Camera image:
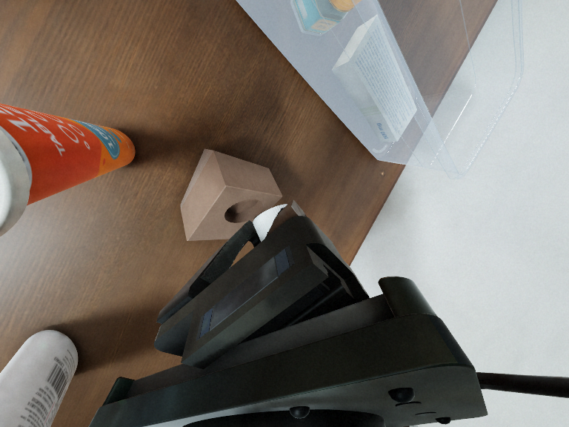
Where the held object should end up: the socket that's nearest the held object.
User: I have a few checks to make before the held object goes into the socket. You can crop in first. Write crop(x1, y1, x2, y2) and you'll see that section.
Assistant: crop(210, 130, 360, 280)
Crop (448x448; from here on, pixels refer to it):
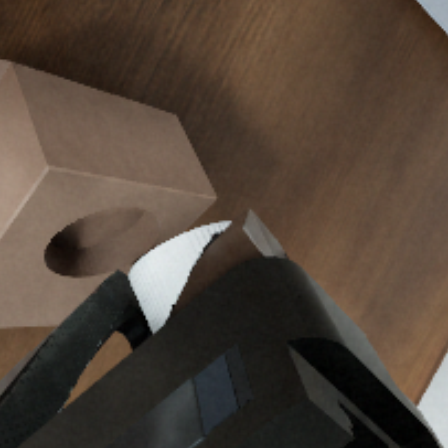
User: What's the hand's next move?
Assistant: Tilt the held object's tail end 10° to the near side, pivoting on its leading end. Move the held object 18.1 mm left and 7.1 mm to the far side. Then slide it straight in.
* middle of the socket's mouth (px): (104, 244)
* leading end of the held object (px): (187, 253)
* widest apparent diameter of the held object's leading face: 125 px
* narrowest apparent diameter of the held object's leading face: 36 px
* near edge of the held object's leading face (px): (183, 233)
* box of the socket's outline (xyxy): [44, 207, 160, 277]
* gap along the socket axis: 15.0 mm
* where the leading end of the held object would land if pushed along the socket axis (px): (165, 205)
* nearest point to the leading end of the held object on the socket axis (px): (122, 293)
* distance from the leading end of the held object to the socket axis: 19.5 mm
